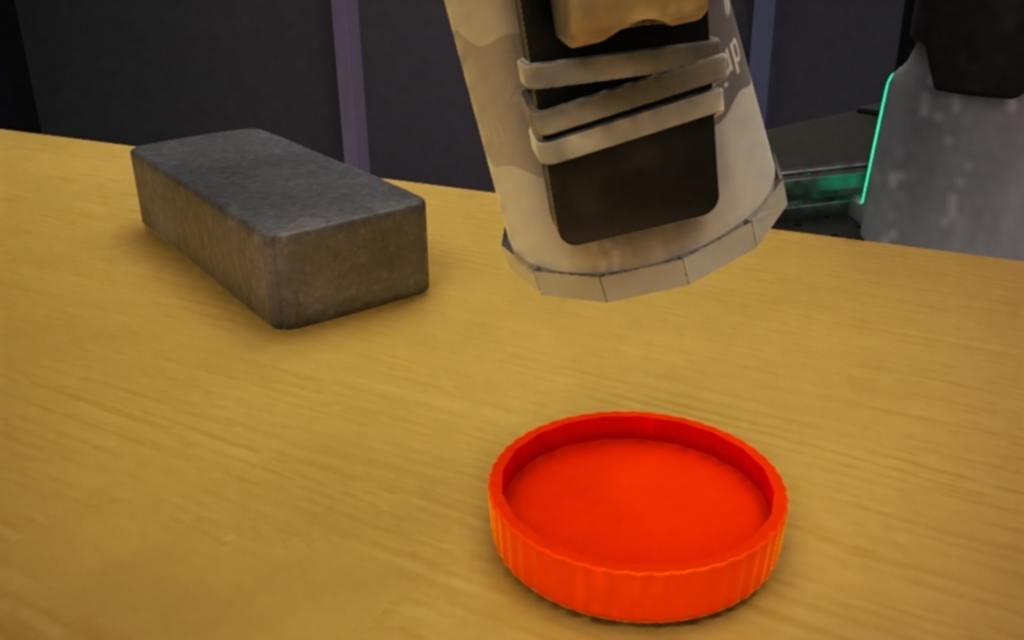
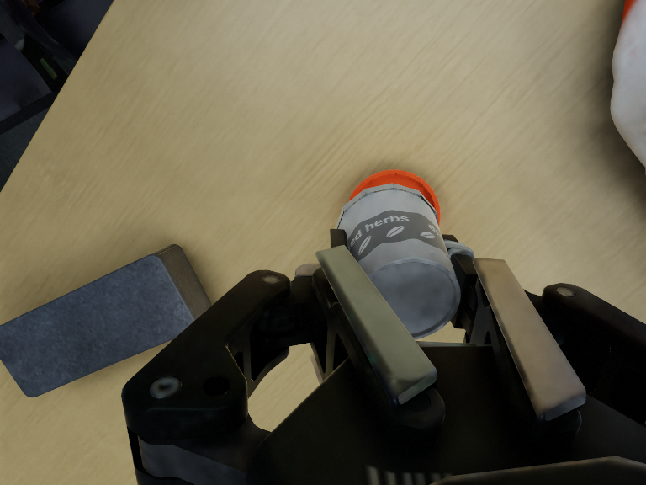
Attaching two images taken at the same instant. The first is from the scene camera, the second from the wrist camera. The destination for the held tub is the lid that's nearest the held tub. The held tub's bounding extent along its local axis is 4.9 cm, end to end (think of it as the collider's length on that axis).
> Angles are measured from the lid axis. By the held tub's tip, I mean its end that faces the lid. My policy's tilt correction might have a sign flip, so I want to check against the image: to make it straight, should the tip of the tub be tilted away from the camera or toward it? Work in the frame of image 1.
The tip should be tilted toward the camera.

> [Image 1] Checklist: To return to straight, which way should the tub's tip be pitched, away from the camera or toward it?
The tip should be pitched 13° toward the camera.

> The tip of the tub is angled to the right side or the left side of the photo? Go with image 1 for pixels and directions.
It is angled to the right side.

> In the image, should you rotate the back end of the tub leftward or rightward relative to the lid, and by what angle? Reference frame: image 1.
Rightward, 15°

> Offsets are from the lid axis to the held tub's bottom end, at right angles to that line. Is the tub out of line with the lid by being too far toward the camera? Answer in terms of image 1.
No

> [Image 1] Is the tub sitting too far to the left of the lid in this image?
Yes
